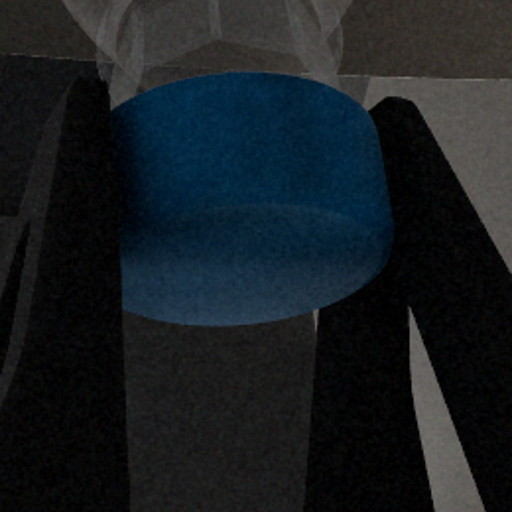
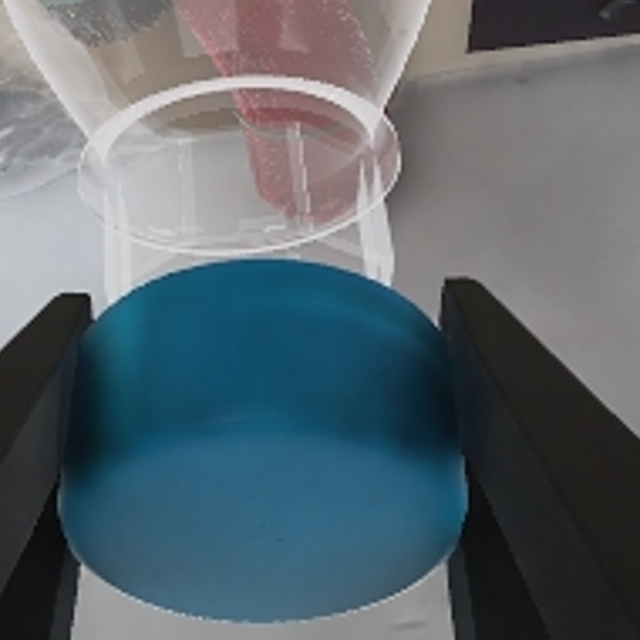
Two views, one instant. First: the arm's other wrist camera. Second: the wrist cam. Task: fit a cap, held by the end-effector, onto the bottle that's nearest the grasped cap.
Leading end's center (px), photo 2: (262, 376)
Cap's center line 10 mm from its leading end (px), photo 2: (262, 484)
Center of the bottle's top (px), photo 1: (227, 120)
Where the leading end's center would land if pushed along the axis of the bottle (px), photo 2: (255, 302)
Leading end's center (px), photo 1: (229, 156)
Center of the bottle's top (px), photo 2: (251, 299)
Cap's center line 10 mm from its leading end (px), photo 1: (237, 236)
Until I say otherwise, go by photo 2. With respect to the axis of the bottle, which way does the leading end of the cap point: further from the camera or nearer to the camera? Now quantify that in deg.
13° further
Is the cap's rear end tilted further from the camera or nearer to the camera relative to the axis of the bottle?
Nearer
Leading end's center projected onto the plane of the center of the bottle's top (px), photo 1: (225, 115)
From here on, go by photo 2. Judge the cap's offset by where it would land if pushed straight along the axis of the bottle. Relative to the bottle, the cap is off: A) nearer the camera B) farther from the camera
B
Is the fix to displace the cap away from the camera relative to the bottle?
No
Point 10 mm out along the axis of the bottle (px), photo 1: (233, 182)
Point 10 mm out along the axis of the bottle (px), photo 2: (261, 410)
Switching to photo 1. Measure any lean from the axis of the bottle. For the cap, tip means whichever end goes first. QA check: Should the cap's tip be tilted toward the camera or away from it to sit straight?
The tip should be tilted 13° away from the camera.
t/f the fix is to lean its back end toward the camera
true
